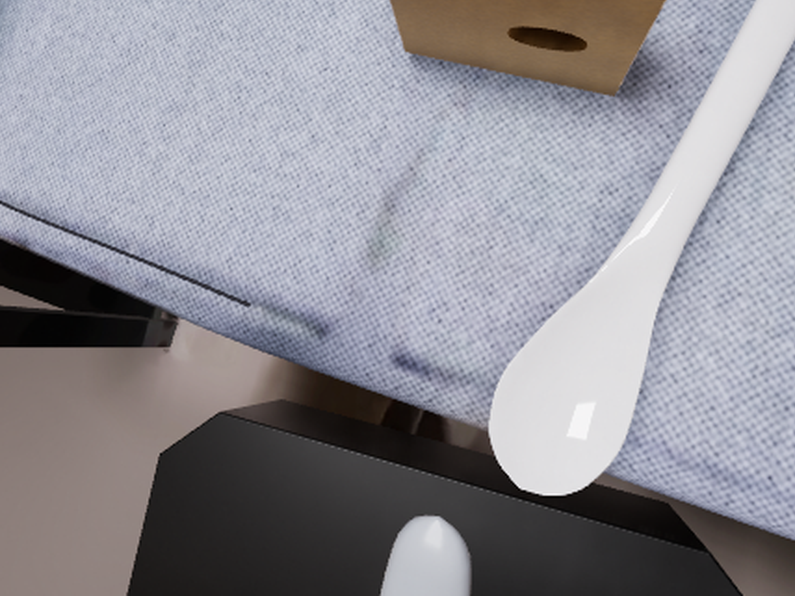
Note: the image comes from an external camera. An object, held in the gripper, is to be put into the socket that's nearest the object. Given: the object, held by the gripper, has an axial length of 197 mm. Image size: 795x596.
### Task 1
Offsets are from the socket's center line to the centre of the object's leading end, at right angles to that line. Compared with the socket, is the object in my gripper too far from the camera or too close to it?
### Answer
It's too close to the camera.

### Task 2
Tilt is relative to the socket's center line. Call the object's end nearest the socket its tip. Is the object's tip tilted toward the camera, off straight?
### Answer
Yes.

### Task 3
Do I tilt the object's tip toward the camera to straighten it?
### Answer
No.

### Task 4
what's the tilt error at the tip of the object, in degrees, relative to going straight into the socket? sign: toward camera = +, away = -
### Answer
+24°

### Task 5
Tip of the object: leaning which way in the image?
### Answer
Left

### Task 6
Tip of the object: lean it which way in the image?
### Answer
Right

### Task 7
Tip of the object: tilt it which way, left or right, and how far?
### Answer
5° to the right

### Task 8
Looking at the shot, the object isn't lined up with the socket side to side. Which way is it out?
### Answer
Right

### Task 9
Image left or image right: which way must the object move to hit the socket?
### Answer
Image left
